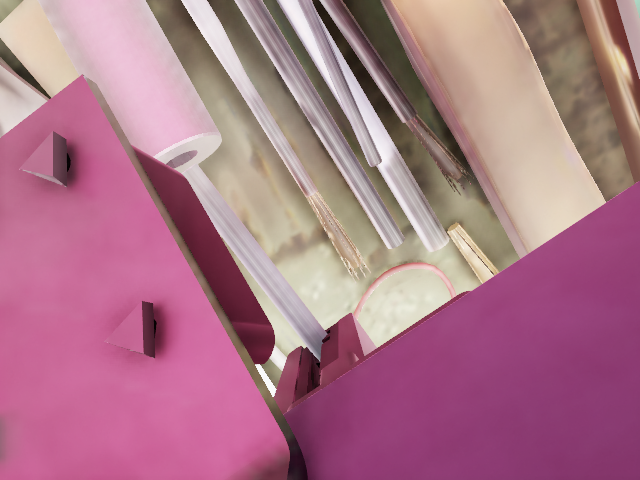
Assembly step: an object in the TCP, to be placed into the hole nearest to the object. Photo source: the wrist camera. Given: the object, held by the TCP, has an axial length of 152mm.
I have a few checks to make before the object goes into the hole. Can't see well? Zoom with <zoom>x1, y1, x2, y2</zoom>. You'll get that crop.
<zoom>120, 120, 280, 280</zoom>
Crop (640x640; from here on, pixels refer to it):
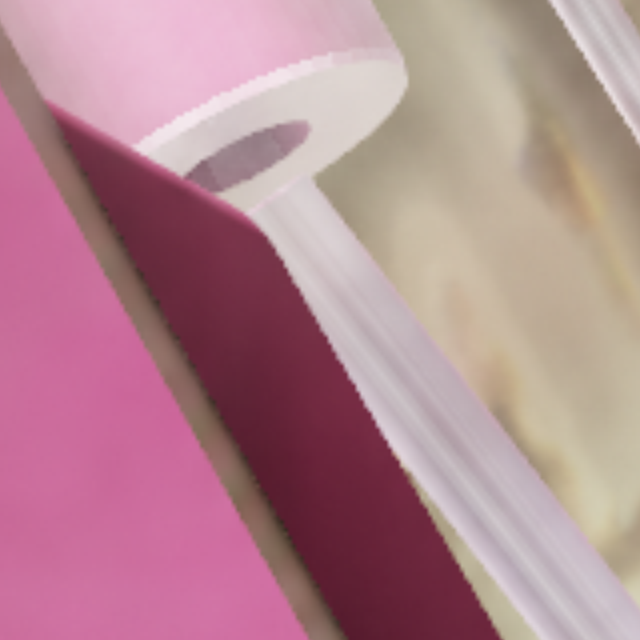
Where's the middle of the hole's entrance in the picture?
(242, 160)
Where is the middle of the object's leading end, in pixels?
(265, 201)
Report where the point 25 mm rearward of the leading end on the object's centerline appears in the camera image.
(582, 606)
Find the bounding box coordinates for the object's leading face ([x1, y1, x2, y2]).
[225, 171, 305, 232]
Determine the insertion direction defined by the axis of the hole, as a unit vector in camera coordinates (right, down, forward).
[-0.49, -0.87, 0.06]
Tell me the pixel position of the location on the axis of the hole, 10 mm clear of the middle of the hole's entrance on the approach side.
(343, 342)
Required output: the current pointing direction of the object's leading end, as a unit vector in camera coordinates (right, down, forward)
[-0.58, -0.78, -0.26]
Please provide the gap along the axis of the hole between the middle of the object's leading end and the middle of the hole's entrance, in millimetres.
2.5 mm
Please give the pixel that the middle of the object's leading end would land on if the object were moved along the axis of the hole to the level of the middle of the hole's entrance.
(239, 156)
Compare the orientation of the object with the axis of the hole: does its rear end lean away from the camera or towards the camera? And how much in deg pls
Away, 18 degrees
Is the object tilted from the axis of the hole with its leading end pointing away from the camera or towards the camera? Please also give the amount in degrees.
Towards, 18 degrees
